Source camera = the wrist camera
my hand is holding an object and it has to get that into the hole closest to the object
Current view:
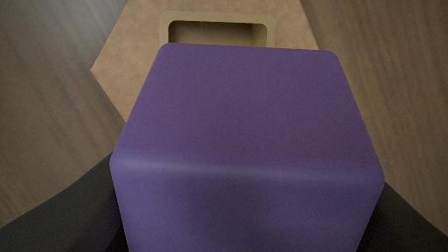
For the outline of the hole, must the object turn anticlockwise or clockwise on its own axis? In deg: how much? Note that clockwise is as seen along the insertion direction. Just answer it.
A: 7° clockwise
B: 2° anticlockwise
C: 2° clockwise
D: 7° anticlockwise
C

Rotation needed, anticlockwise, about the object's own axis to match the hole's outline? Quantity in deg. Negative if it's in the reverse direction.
-2

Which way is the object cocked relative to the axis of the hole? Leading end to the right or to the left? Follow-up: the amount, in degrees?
right, 14°

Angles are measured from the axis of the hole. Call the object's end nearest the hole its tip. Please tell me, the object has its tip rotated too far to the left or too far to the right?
Too far to the right.

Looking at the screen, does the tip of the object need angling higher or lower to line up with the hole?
Lower

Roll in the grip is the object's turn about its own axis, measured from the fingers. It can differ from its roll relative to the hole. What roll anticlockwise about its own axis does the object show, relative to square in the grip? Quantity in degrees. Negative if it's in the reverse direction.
+2

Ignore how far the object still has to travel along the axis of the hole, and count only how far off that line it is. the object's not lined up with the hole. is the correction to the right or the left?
to the right

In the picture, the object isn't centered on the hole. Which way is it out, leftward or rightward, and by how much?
Leftward, 5.3 mm

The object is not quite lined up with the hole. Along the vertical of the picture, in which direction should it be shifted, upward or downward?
Downward

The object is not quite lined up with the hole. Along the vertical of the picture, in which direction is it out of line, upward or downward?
Upward

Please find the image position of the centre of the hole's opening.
(217, 72)

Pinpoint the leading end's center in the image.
(243, 114)

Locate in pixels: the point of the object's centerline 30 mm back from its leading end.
(240, 202)

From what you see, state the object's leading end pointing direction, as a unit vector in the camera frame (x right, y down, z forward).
[0.06, -0.61, 0.79]

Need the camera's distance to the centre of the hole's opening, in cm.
16.6 cm

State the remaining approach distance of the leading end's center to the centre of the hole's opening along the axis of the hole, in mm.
70.5 mm

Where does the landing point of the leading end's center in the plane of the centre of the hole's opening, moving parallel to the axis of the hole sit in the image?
(205, 66)

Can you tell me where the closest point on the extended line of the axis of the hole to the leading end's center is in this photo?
(262, 123)
